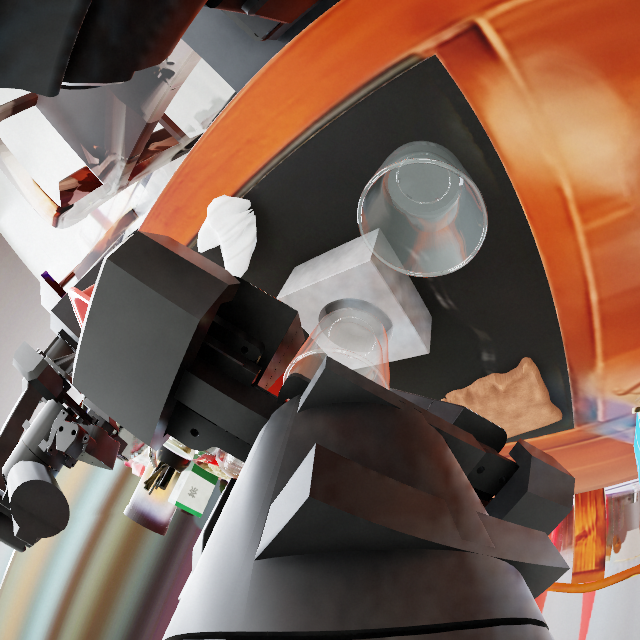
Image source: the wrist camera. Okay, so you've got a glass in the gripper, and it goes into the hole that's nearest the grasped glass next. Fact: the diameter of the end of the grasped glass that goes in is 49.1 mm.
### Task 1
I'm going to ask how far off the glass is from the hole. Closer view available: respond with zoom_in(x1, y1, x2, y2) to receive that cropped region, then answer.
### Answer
zoom_in(270, 260, 420, 410)
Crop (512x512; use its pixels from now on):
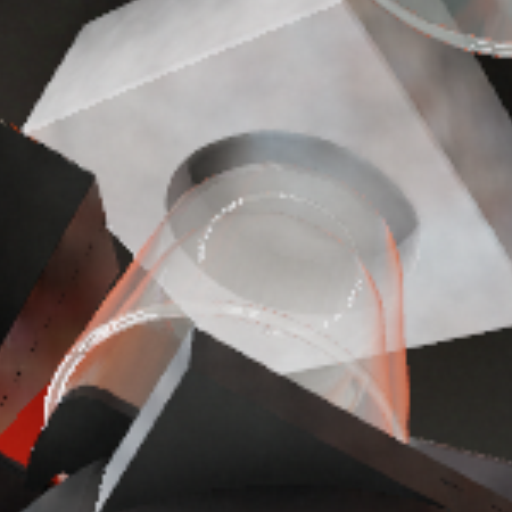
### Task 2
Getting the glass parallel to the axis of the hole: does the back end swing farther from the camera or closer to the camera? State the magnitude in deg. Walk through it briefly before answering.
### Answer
If it were straight, the glass would be seen about 49° from end-on
It's seen about 32° from end-on
Its back end leans 49 - 32 = 17° closer to the camera, so its leading end points farther from the camera
Final answer: farther, 17 degrees
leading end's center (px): [279, 264]
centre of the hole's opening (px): [291, 229]
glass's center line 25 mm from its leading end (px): [258, 337]
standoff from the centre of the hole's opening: 8.4 mm
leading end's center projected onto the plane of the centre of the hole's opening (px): [288, 233]
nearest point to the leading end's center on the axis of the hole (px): [282, 260]
